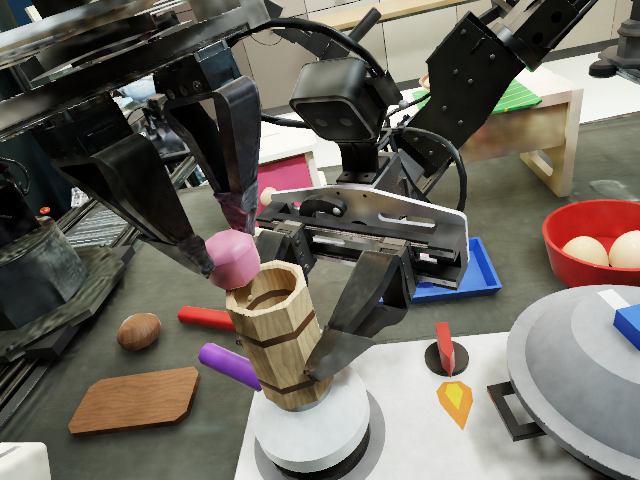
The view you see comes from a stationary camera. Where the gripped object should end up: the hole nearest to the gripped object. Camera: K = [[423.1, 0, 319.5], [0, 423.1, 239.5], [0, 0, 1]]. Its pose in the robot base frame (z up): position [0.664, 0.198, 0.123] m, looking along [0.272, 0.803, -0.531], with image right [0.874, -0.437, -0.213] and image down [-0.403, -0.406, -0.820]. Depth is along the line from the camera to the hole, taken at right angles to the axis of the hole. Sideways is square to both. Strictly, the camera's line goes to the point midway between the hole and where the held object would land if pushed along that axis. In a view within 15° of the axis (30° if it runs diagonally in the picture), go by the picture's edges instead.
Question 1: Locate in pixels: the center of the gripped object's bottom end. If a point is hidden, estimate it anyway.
(238, 276)
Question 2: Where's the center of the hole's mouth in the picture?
(265, 286)
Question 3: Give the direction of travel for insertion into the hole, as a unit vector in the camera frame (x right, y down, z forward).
[0.21, 0.82, 0.53]
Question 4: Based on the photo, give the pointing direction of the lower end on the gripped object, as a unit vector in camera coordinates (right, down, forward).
[0.21, 0.78, 0.59]
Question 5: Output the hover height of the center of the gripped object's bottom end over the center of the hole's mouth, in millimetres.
2.0
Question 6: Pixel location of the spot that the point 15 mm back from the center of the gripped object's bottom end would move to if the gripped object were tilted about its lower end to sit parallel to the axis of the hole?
(229, 254)
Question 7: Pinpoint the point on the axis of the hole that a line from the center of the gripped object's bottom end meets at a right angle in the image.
(263, 283)
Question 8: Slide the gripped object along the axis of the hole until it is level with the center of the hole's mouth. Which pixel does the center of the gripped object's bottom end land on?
(239, 279)
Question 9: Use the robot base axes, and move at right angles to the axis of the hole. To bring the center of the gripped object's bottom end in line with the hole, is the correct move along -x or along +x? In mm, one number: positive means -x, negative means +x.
-9.3
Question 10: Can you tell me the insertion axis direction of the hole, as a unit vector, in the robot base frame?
[0.00, 0.00, -1.00]
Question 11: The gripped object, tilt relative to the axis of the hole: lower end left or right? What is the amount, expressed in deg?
1 deg right
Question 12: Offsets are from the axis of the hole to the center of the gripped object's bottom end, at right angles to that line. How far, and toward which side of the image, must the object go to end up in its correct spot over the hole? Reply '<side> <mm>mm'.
right 11.0mm
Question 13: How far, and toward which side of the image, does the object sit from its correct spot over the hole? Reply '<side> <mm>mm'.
left 11.0mm
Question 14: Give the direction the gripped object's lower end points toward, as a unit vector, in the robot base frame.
[0.03, 0.07, -1.00]
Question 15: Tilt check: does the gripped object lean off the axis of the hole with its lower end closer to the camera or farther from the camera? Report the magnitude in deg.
4 deg farther
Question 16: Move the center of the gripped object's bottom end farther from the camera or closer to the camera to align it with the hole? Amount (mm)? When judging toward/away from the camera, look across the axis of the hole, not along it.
14.8 mm closer
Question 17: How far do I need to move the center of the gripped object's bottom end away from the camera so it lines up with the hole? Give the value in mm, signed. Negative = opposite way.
-14.8
